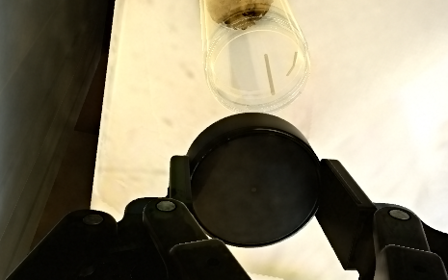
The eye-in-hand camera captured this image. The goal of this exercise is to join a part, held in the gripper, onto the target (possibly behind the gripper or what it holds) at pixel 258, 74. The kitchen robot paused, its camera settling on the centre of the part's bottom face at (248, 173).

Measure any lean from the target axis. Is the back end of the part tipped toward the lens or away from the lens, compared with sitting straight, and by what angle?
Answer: Toward the lens, 11°
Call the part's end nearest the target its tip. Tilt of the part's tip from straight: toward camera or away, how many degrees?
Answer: Away, 11°
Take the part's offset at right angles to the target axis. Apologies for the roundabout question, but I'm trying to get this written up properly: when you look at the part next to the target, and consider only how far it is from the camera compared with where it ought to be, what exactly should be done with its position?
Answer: Move it closer to the camera
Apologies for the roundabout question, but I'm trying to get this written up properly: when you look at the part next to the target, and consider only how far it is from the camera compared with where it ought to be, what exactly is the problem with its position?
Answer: It's too far from the camera
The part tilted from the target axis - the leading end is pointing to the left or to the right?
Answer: left
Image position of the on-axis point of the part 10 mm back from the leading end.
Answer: (252, 186)
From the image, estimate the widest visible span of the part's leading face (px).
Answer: 133 px
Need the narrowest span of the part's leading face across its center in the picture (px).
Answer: 114 px
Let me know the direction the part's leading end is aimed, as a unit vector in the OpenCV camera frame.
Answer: [-0.01, -0.43, 0.90]
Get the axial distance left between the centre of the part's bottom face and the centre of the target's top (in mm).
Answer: 43.9 mm
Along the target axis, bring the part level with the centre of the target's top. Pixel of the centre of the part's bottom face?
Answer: (239, 110)
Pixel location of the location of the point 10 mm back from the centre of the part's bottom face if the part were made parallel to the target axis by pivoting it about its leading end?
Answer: (250, 190)
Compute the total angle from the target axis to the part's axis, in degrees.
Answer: 12°
